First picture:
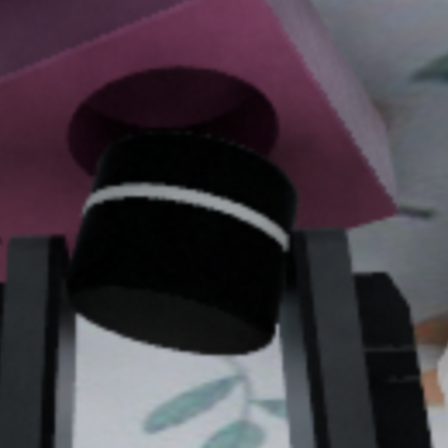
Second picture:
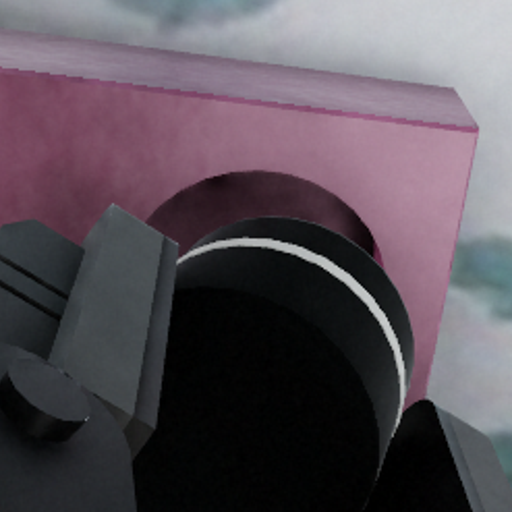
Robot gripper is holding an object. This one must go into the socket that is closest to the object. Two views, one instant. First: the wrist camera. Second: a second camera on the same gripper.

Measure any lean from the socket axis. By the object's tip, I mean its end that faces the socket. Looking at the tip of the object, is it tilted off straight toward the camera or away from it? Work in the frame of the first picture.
Toward
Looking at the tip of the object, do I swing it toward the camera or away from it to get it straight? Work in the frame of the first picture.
Away
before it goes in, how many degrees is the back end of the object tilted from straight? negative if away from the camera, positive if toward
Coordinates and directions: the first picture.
-10°
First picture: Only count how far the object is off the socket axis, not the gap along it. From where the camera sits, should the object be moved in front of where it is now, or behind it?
behind
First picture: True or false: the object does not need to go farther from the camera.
False
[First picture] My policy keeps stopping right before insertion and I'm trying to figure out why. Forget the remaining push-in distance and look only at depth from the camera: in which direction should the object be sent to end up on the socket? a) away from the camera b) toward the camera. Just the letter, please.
a
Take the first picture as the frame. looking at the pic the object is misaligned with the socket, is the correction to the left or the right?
to the left
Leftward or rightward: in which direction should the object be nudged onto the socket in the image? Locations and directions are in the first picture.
Leftward
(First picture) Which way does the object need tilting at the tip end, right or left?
Left
